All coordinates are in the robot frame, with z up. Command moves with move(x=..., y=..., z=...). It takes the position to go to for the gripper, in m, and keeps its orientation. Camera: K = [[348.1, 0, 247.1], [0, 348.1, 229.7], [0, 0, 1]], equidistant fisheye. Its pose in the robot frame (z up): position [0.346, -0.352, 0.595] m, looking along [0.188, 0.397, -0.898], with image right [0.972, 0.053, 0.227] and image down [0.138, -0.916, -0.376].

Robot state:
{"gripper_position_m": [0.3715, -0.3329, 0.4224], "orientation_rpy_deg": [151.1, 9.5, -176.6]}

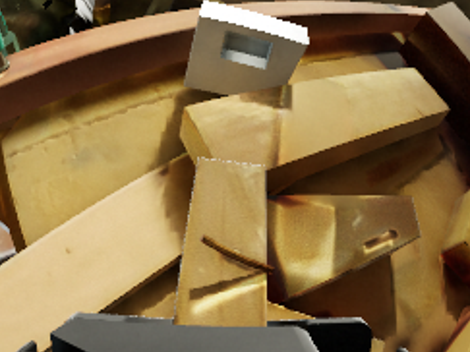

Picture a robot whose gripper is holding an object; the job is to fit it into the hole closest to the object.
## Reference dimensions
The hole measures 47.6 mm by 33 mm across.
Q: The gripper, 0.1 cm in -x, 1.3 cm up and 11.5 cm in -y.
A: move(x=0.3705, y=-0.4479, z=0.4354)
